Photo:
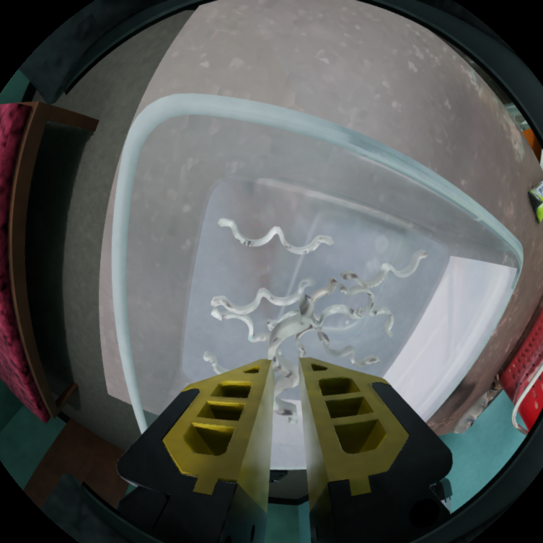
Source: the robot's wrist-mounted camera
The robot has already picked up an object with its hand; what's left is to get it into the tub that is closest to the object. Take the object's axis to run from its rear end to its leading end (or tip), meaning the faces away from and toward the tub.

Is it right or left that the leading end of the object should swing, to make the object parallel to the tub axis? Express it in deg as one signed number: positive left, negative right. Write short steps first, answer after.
Leading end at (285, 368)
10 mm back along its center line: (286, 385)
If it were straight, that would be at (287, 385)
The difference has a component of 1.5 px left
At about 2.36 px/mm, that's 1.5 / 2.36 = 0.6 mm
Its rear end leans asin(0.6 / 10) = 3° that way, so its leading end points right
Answer: 3
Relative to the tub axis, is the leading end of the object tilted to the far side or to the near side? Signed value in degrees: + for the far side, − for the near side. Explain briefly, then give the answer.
If it were straight, the object would be seen about 45° from end-on
It's seen about 46° from end-on
Its rear end leans 46 - 45 = 1° to the far side, so its leading end points to the near side
Answer: -1
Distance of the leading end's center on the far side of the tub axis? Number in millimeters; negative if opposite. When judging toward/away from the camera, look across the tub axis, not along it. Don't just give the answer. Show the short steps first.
Leading end at (285, 368), tub at (340, 393)
Gap along the axis ≈ 1.0 mm
Pushed straight in, it lands at (285, 367)
Its miss has a component of 39.1 px to the near side
Scale that way ≈ 1.23 px/mm
Offset = 39.1 / 1.23 = 31.8 mm
Answer: -31.8
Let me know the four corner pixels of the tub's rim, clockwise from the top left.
(142, 109), (525, 257), (388, 455), (154, 446)
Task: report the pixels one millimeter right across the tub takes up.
1.8
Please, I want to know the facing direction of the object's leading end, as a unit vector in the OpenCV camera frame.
[0.01, -0.39, 0.92]
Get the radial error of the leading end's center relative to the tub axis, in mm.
39.4
